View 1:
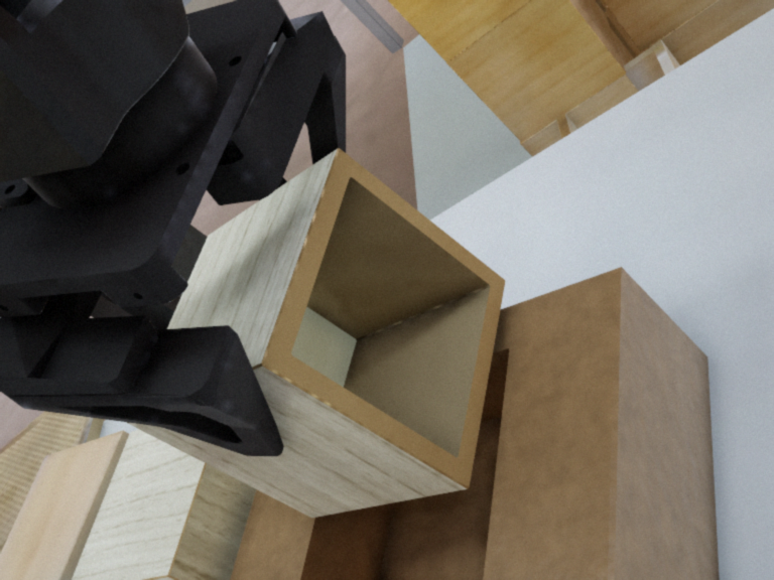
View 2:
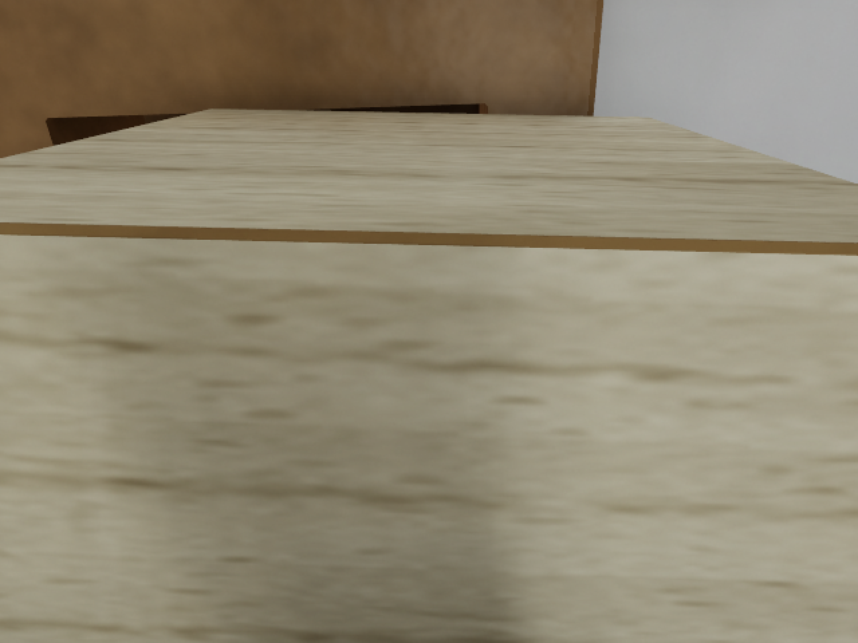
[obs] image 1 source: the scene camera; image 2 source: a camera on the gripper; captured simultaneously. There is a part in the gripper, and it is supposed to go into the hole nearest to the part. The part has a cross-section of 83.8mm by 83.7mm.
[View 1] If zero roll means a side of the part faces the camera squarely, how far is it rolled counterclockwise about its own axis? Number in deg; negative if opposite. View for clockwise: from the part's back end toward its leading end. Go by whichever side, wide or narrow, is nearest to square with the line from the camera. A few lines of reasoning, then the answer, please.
Across its leading end, its midline runs from (383, 505) to (428, 311)
Square to the camera, that would run from (348, 496) to (466, 308)
So it's rolled about 32° counterclockwise
So: 32
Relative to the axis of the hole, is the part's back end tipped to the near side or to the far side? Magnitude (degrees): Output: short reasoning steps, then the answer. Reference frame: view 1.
Leading end at (407, 401)
50 mm back along its center line: (307, 336)
If it were straight, that would be at (313, 334)
The difference has a component of 4.5 px to the far side
At about 1.38 px/mm, that's 4.5 / 1.38 = 3.3 mm
Its back end leans asin(3.3 / 50) = 4° that way, so its leading end points to the near side
So: 4° to the far side
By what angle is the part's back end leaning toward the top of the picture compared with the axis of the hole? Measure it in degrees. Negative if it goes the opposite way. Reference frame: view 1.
-2
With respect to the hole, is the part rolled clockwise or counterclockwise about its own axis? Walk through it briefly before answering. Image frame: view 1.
Across its leading end, its midline runs from (383, 505) to (428, 311)
Matched to the hole, that would run from (387, 504) to (425, 313)
So it's rolled about 3° clockwise
So: Clockwise
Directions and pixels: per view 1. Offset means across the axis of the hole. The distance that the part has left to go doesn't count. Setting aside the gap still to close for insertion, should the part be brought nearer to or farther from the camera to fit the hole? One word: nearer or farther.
nearer
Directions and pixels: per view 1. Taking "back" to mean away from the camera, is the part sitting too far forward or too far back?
too far back
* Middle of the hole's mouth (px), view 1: (401, 477)
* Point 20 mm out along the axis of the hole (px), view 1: (363, 453)
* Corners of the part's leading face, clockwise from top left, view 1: (363, 338), (506, 279), (469, 489), (312, 518)
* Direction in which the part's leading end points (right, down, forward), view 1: [0.72, 0.52, 0.46]
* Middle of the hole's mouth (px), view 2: (294, 310)
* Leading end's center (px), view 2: (425, 314)
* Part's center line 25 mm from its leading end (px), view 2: (421, 370)
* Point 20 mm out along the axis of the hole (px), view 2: (271, 357)
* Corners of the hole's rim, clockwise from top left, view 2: (44, 118), (488, 103), (484, 456), (155, 458)
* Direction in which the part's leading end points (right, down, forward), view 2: [0.03, -0.41, 0.91]
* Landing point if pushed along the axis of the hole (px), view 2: (426, 307)
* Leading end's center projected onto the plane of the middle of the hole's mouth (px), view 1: (414, 405)
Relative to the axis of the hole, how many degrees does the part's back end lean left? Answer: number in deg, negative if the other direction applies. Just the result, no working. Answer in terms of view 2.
1
